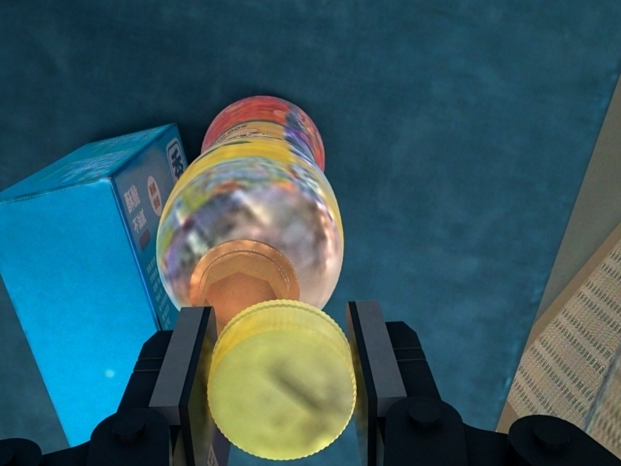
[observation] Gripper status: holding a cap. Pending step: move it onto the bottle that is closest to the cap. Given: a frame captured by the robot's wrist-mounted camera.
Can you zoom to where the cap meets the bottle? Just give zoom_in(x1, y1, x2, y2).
zoom_in(70, 146, 390, 466)
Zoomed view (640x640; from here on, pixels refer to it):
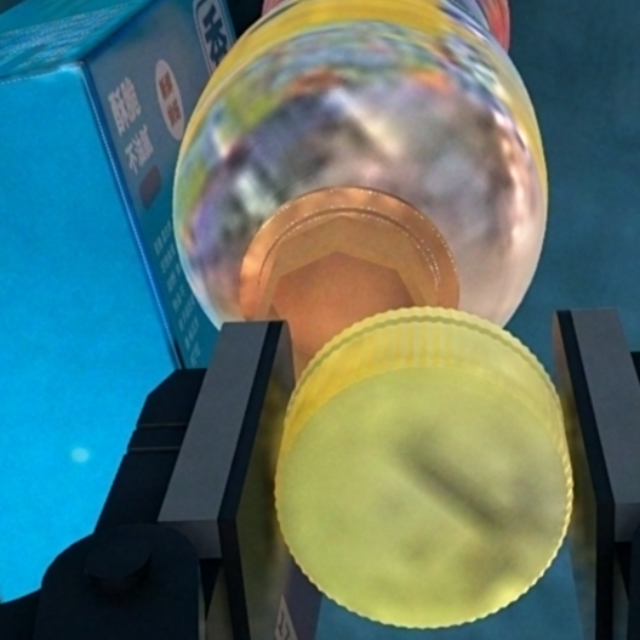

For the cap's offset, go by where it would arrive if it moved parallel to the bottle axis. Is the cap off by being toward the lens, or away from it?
Toward the lens, 4.5 mm.

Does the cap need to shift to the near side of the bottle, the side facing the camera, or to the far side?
far

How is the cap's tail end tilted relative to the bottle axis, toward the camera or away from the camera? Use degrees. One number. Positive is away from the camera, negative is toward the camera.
-3

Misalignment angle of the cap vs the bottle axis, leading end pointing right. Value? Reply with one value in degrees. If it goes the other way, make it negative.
0

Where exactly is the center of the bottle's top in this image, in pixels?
[343, 327]

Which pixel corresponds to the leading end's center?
[425, 437]

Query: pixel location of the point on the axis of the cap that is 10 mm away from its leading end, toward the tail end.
[423, 482]

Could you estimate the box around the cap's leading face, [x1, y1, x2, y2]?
[284, 305, 564, 562]

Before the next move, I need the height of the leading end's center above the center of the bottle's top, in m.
0.0354 m

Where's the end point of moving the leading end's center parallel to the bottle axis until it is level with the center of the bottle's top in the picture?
[430, 306]

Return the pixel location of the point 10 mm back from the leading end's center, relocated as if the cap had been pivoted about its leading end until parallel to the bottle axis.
[423, 486]
